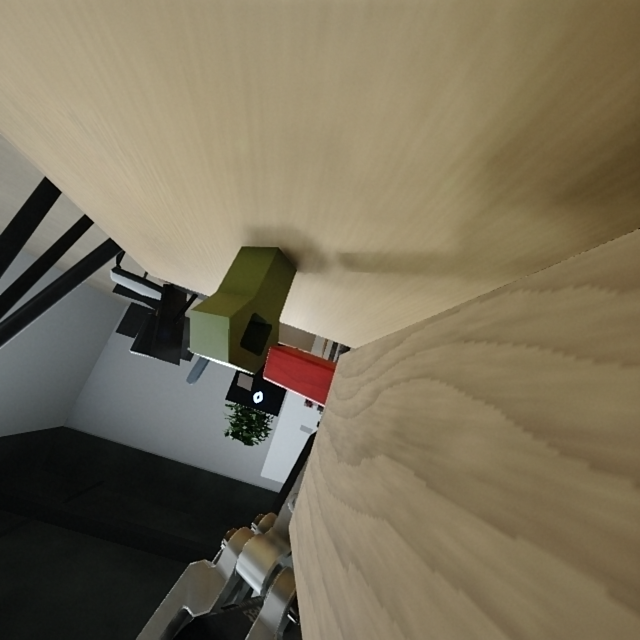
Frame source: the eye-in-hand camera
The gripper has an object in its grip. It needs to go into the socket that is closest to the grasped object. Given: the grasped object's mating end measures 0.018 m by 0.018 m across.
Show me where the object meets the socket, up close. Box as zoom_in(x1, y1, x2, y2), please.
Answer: zoom_in(240, 280, 380, 420)
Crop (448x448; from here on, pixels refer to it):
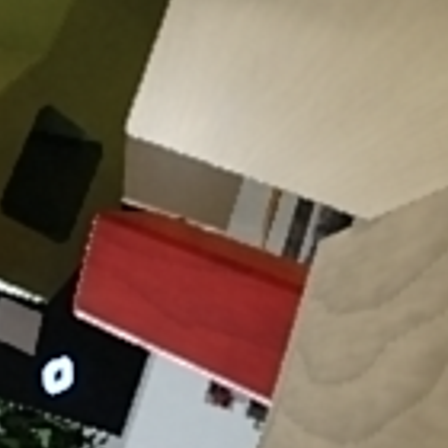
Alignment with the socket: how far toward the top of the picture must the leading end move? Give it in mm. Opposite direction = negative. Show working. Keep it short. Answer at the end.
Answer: Leading end at (113,258), socket at (55,176)
Gap along the axis ≈ 11.9 mm
Pushed straight in, it lands at (61,244)
Its miss has a component of 64.6 px toward the bottom of the picture
Scale that way ≈ 5.68 px/mm
Offset = 64.6 / 5.68 = 11.4 mm
=> 11.4
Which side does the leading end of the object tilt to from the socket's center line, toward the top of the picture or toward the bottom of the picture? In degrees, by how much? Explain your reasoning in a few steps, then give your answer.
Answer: Leading end at (113,258)
30 mm back along its center line: (256,317)
If it were straight, that would be at (264,300)
The difference has a component of 18.5 px toward the bottom of the picture
At about 6.48 px/mm, that's 18.5 / 6.48 = 2.9 mm
Its tail end leans asin(2.9 / 30) = 6° that way, so its leading end points toward the top of the picture
=> up, 6 degrees
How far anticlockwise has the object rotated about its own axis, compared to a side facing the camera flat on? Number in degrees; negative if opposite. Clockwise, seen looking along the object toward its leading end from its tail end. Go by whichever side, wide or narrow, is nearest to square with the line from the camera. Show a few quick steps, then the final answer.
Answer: Across its leading end, its midline runs from (101,308) to (126,208)
Square to the camera, that would run from (92,307) to (134,210)
So it's rolled about 16° anticlockwise
=> 16
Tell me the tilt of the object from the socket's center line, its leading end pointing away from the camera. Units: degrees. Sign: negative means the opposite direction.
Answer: 2
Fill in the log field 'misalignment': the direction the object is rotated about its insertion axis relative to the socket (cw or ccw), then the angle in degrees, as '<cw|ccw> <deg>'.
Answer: ccw 19
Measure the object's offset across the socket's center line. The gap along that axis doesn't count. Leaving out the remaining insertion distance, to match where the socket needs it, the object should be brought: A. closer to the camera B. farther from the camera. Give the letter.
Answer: A
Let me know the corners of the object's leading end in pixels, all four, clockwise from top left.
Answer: (91,207), (157,209), (133,304), (65,312)
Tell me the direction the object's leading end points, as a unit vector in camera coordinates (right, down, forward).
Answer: [-0.83, -0.23, 0.51]
